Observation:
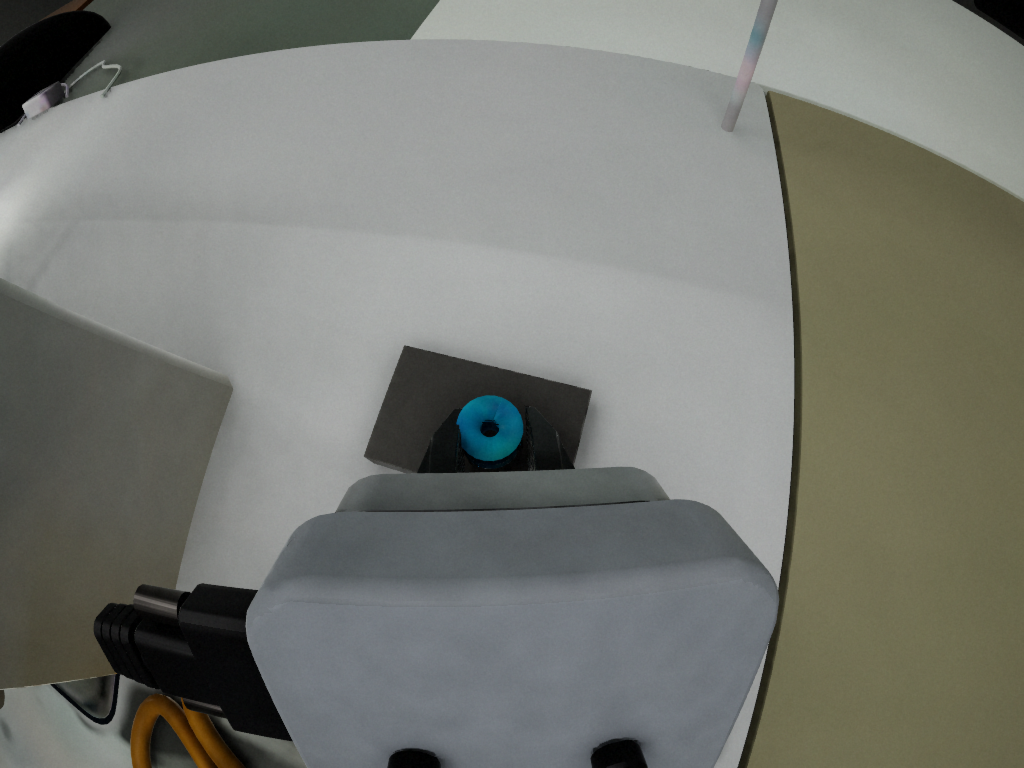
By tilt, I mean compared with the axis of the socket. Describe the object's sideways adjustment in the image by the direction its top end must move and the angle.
Left, 4.1°

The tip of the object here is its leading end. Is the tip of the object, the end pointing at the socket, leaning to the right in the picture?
No

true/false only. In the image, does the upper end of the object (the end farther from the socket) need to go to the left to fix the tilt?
true

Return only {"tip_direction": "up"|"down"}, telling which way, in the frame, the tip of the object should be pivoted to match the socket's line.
{"tip_direction": "down"}

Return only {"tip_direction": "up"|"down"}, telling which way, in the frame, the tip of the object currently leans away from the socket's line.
{"tip_direction": "up"}

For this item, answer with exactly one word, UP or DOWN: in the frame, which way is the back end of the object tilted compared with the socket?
DOWN
